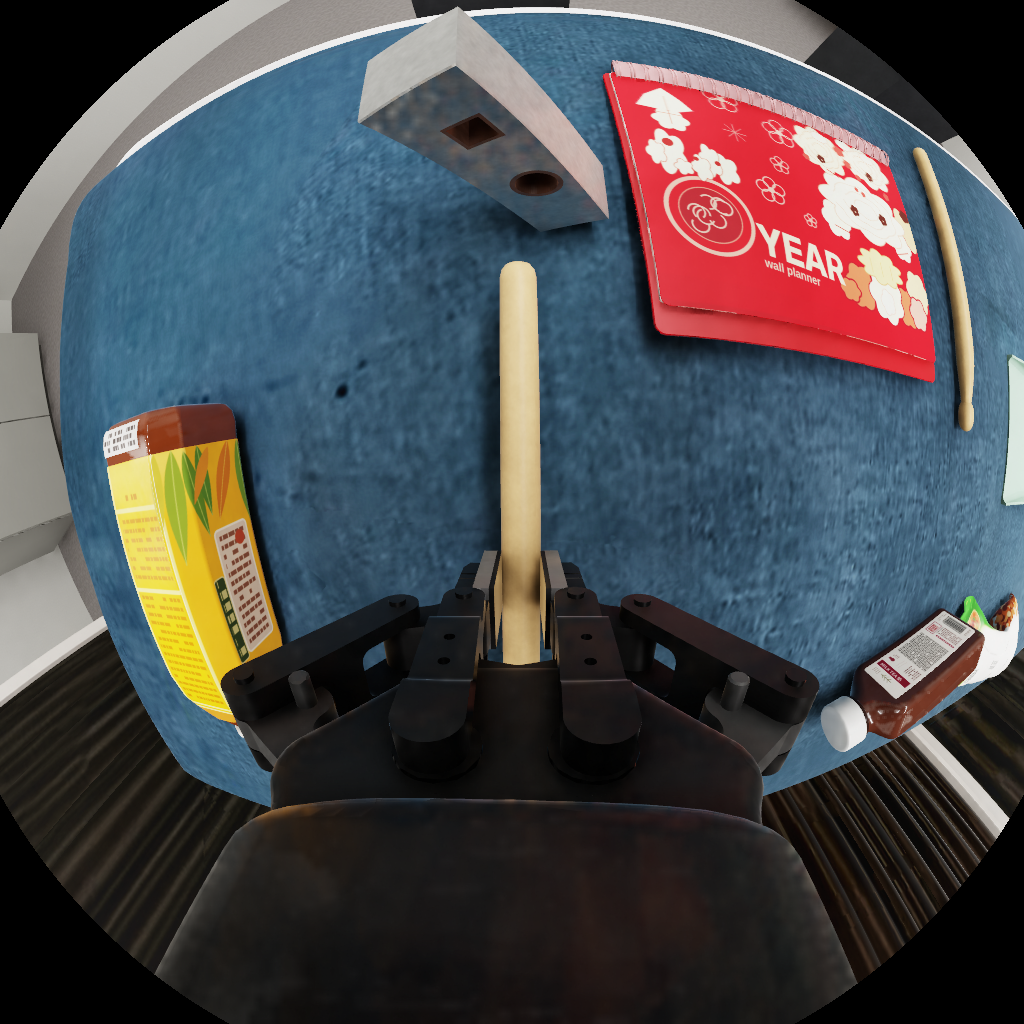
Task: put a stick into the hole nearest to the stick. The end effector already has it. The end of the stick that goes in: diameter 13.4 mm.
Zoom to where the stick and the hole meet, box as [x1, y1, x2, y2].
[370, 120, 630, 380]
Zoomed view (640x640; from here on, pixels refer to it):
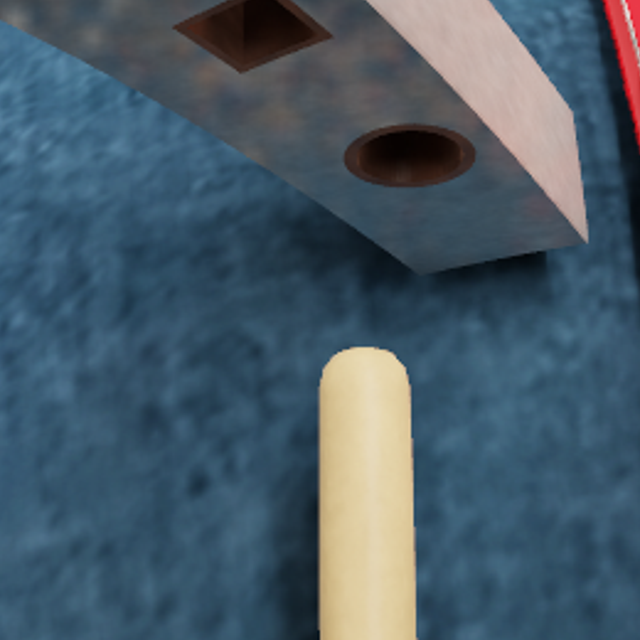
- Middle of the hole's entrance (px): [409, 157]
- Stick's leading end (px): [363, 352]
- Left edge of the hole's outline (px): [356, 159]
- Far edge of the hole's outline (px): [410, 182]
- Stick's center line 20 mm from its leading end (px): [365, 476]
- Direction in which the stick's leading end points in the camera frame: [-0.01, -0.97, -0.24]
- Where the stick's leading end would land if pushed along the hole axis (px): [355, 185]
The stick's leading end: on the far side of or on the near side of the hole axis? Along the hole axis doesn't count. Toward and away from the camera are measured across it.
Far side
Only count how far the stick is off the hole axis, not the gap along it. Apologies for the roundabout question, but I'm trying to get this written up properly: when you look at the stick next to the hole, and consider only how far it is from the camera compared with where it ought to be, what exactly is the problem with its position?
It's too far from the camera
